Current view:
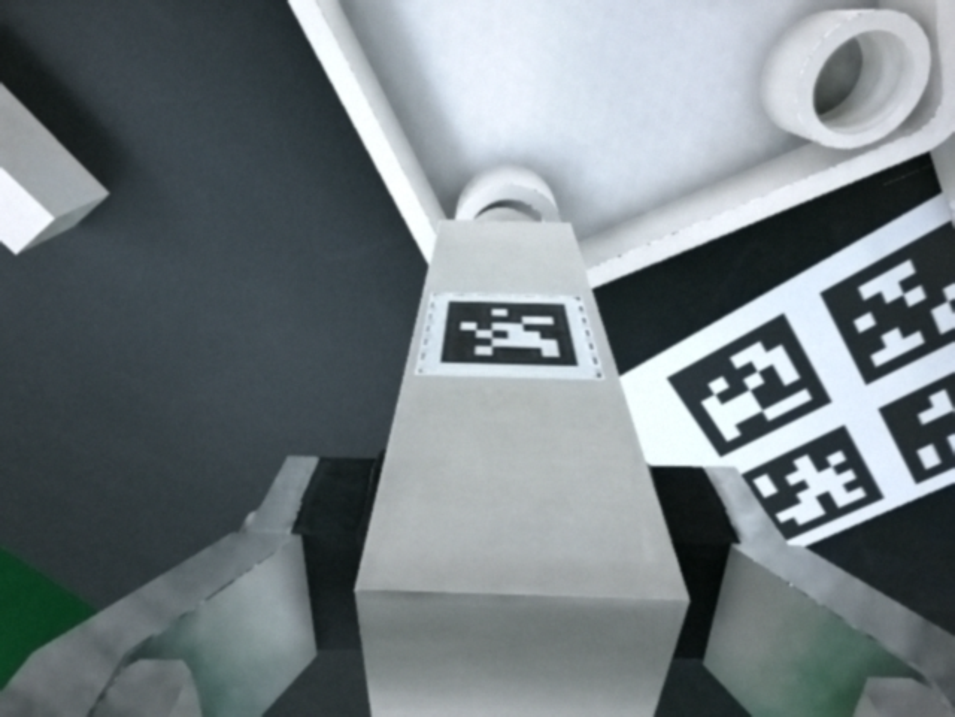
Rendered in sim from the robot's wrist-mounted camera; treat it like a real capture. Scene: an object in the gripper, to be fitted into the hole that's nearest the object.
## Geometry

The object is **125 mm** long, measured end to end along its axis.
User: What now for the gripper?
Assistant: Tilt the object's back end 2° closer to the camera, pivoting on its leading end. Move the object 2 mm right and 3 mm farther from the camera. Then push it straight in.
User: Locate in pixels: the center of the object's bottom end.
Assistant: (501, 242)
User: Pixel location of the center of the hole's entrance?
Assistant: (507, 241)
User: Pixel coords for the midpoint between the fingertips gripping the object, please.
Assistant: (507, 501)
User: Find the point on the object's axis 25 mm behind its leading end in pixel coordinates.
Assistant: (502, 279)
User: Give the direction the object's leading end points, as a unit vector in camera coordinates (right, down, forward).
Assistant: [0.02, -0.53, 0.85]
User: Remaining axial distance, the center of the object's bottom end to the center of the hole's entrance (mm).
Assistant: 10 mm
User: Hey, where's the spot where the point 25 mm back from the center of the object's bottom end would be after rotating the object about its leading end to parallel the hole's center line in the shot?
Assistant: (502, 275)
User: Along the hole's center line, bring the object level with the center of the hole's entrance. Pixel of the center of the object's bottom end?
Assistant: (501, 230)
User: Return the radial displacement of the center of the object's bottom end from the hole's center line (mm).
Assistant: 4
